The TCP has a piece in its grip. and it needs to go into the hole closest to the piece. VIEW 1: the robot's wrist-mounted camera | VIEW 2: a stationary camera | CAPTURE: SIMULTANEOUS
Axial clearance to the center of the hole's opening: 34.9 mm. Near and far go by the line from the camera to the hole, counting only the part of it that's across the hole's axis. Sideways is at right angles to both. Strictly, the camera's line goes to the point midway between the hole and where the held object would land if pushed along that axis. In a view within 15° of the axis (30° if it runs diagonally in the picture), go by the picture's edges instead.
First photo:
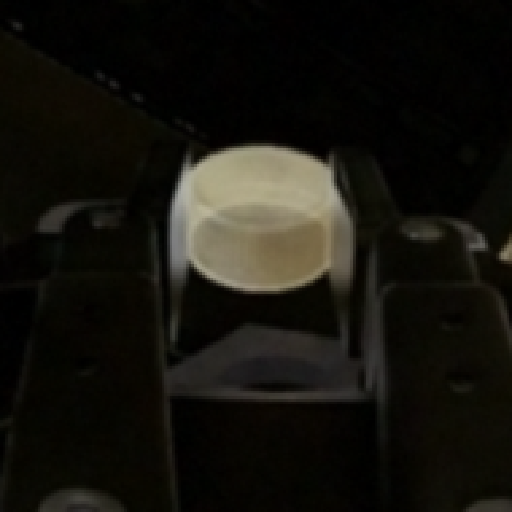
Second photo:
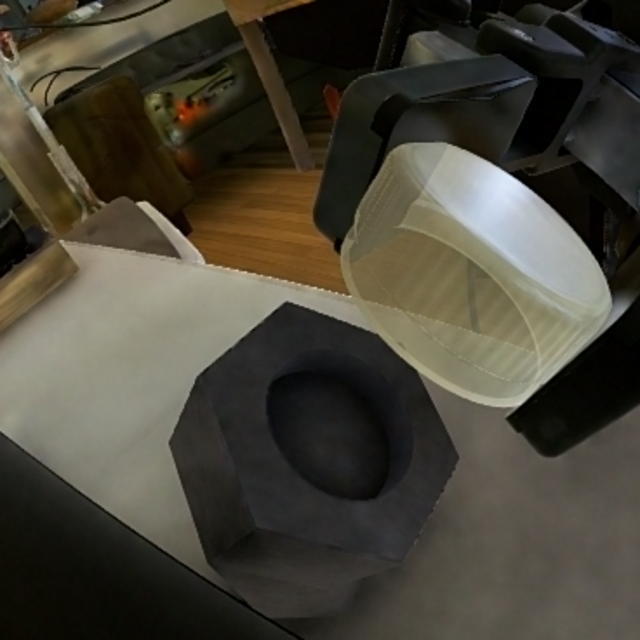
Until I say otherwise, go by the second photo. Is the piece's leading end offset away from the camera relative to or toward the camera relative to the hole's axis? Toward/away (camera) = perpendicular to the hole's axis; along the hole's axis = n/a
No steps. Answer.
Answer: toward
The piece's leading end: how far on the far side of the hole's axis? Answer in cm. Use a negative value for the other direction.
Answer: -0.68
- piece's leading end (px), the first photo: (261, 243)
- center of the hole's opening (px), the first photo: (271, 405)
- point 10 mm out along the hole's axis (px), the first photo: (268, 369)
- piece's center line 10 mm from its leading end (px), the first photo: (262, 196)
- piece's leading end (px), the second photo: (450, 303)
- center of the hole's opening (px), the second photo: (344, 419)
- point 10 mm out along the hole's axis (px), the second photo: (374, 390)
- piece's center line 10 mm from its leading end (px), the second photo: (499, 235)
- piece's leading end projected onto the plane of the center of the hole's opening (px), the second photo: (318, 438)
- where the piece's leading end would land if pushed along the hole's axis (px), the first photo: (272, 380)
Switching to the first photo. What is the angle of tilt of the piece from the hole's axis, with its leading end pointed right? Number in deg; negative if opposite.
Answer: -5
